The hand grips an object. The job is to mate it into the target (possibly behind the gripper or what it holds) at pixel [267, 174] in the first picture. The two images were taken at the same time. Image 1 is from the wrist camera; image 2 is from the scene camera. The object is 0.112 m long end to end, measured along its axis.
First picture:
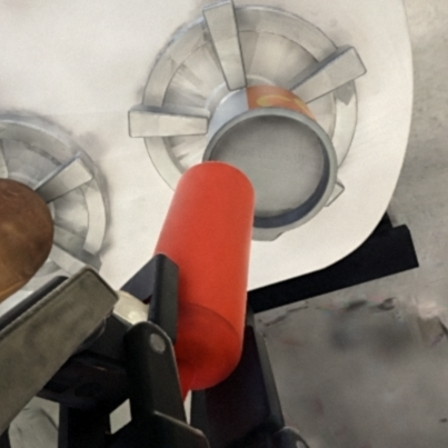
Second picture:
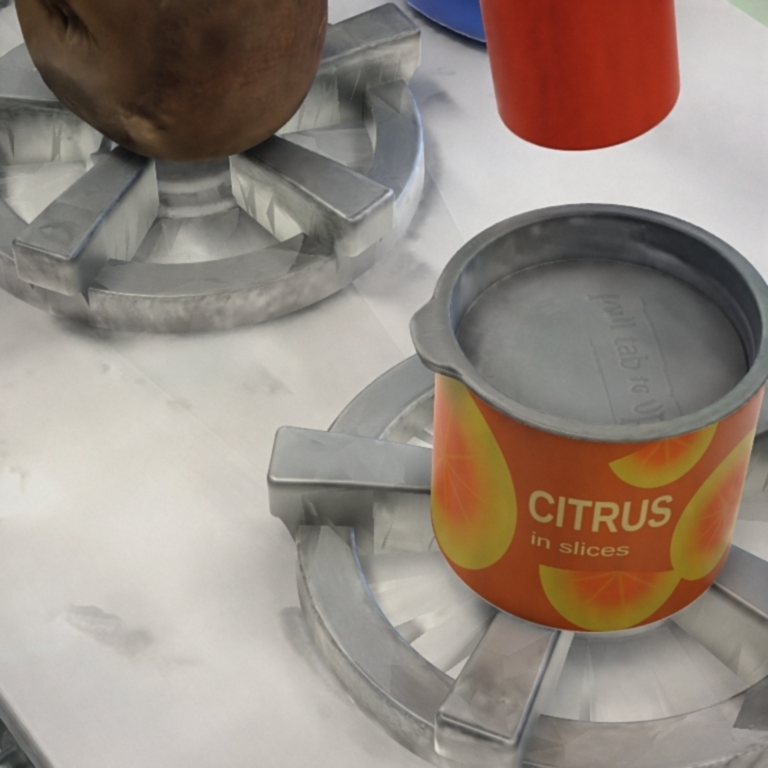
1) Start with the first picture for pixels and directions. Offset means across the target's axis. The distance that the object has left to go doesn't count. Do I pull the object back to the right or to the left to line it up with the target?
right

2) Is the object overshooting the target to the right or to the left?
left

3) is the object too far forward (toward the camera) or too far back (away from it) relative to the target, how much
too far forward, 6 mm

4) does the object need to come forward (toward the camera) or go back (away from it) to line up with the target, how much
back, 6 mm

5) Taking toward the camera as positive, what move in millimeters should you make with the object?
-6 mm

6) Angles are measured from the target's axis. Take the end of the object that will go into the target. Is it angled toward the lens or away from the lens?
Toward the lens

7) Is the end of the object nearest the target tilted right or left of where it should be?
right

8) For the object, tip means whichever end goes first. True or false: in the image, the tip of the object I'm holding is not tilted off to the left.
True
